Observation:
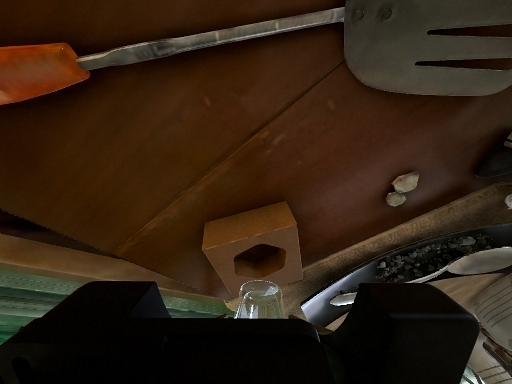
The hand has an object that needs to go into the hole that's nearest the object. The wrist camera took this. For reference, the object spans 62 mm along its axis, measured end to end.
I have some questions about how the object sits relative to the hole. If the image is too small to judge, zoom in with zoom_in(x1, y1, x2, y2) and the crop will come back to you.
zoom_in(180, 210, 290, 320)
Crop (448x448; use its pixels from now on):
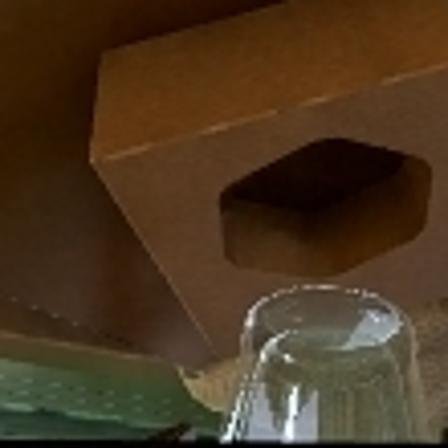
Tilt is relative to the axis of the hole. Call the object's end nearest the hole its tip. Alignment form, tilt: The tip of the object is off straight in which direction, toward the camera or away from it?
The tip is off straight by 3.7° toward the camera.
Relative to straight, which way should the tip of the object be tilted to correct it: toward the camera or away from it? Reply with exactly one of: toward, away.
away
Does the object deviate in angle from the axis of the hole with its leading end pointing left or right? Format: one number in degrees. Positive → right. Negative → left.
13.0
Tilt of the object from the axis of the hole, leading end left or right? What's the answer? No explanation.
Right
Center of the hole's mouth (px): x=326, y=214
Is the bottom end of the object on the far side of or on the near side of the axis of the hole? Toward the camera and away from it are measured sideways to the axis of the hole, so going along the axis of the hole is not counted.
Far side
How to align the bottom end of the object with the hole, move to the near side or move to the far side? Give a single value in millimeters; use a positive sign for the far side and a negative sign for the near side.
-31
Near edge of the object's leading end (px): x=320, y=283
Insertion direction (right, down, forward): [-0.16, -0.56, 0.81]
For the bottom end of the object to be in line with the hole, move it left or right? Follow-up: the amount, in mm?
3 mm right
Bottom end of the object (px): x=329, y=320
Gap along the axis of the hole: 5 mm
